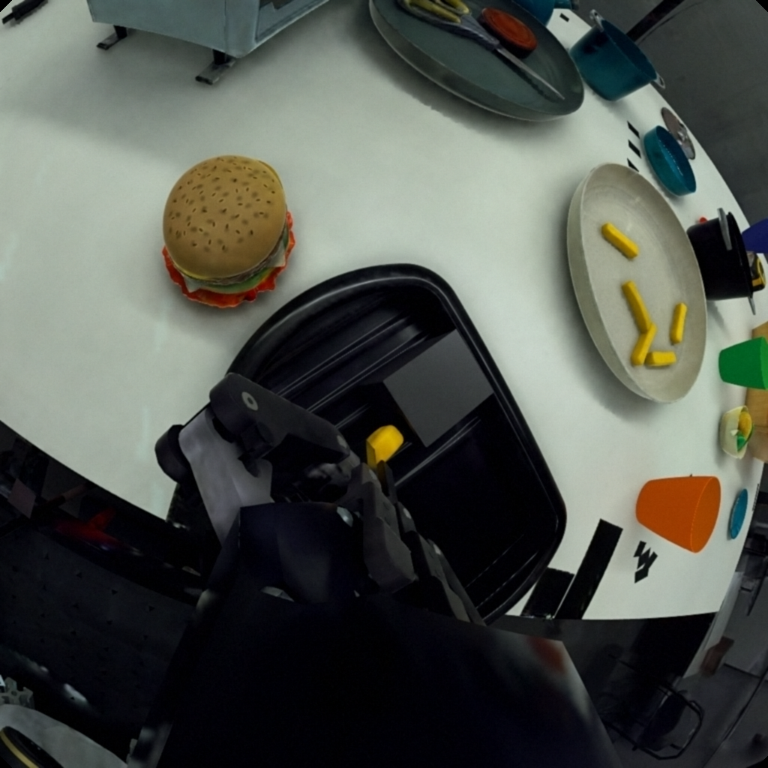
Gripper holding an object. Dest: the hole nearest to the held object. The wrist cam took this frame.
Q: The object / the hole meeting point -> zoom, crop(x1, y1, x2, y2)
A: crop(330, 390, 430, 490)
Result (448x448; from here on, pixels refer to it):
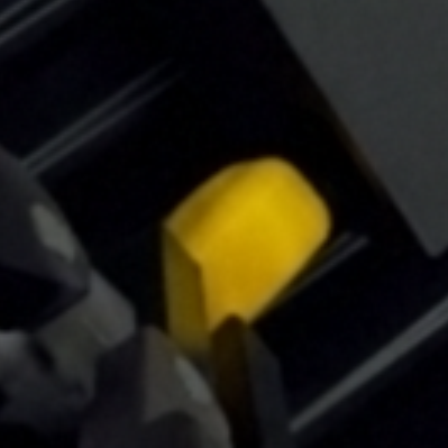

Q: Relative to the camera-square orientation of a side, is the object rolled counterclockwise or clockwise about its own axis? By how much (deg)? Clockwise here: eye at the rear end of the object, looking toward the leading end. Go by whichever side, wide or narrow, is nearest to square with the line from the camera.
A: 18° clockwise

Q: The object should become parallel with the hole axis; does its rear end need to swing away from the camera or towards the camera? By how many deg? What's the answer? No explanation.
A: 11° away

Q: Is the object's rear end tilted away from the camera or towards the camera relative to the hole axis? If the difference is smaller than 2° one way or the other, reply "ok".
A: Towards

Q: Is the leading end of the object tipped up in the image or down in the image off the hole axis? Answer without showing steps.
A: Up

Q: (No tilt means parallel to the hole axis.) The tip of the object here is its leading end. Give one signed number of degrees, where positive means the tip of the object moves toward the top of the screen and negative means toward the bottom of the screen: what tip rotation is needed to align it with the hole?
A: -9

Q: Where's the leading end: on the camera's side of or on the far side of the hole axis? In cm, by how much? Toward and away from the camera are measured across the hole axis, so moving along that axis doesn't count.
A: 0.0 cm

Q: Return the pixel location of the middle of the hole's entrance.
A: [332, 158]

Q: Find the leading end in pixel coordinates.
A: [294, 185]

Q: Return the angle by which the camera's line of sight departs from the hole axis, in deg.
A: 76

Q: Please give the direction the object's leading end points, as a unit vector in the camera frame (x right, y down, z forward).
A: [0.65, -0.61, 0.45]

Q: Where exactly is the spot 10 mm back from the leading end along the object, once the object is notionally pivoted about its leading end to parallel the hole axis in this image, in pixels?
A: [223, 238]

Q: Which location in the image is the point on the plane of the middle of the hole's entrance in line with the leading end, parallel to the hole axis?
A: [331, 157]
